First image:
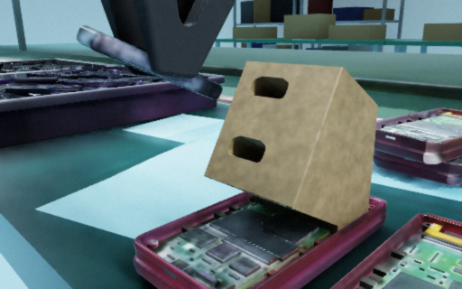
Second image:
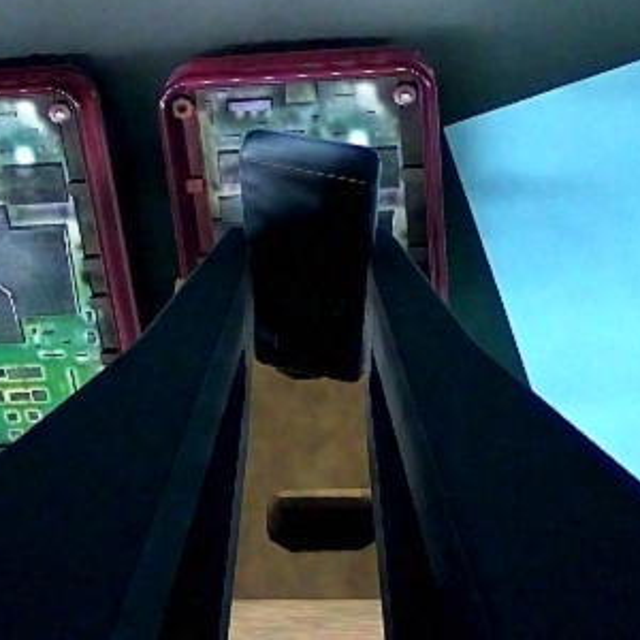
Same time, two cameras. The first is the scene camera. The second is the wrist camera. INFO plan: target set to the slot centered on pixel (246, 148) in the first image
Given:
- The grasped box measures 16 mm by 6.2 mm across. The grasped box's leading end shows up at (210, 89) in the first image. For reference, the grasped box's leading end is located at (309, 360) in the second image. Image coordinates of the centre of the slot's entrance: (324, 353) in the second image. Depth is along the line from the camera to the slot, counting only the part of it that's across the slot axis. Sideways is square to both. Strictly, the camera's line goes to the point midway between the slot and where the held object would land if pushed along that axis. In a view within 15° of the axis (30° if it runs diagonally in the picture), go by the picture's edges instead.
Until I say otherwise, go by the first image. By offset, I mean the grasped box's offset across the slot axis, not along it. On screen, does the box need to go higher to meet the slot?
No
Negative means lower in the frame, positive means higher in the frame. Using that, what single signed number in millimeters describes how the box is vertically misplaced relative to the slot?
+12.5 mm
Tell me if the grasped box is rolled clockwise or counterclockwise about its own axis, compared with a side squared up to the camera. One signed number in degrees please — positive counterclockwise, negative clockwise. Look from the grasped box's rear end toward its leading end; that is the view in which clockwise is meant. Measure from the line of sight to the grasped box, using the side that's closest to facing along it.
-1
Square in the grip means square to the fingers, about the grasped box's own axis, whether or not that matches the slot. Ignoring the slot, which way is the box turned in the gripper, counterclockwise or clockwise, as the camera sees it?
It's turned clockwise in the gripper.
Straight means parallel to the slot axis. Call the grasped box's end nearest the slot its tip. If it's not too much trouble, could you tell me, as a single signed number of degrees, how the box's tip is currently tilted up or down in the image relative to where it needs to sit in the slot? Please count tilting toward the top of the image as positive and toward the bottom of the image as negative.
+7°
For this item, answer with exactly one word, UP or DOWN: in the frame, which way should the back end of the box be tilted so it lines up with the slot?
UP
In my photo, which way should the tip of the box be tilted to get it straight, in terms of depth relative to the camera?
Away from the camera
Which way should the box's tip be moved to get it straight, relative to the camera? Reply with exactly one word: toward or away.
away
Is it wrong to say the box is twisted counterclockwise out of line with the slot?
Yes
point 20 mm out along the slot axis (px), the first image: (214, 131)
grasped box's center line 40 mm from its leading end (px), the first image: (104, 43)
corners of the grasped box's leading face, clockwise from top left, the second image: (261, 332), (366, 355), (360, 390), (251, 366)
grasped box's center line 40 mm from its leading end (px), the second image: (309, 184)
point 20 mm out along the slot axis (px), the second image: (311, 302)
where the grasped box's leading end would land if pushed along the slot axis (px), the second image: (329, 429)
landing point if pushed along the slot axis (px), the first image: (256, 117)
